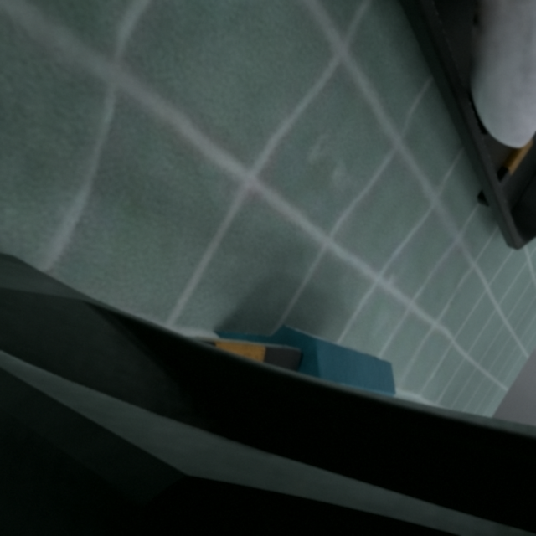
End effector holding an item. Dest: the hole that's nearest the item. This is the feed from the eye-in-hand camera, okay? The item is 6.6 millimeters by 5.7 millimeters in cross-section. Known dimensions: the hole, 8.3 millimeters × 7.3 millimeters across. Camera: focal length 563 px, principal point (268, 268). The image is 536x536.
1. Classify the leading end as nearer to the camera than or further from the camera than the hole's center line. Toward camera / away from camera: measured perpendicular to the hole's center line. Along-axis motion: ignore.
Nearer

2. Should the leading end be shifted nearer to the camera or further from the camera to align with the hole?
Further

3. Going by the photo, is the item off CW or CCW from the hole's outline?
It's off 8° CCW.

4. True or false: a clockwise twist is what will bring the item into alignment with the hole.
True

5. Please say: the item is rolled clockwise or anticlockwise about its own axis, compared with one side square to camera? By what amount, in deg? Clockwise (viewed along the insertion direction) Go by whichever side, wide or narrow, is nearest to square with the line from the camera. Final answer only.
Clockwise, 10°

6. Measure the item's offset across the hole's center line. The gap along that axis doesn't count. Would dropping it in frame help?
Yes

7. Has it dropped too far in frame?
No

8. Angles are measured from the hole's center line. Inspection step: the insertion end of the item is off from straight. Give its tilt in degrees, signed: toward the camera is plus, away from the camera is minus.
-2°

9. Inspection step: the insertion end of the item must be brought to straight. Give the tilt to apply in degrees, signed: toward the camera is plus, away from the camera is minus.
2°

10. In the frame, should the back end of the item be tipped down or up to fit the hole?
up

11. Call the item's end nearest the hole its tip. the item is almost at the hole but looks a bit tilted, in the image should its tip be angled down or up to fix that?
its tip should be angled down.
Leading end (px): (289, 360)
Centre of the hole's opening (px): (286, 364)
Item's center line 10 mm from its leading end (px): (269, 359)
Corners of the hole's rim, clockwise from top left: (280, 342), (304, 353), (292, 385), (268, 374)
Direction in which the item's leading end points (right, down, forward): [0.48, 0.16, 0.86]
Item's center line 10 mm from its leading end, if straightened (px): (268, 355)
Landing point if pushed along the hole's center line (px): (296, 362)
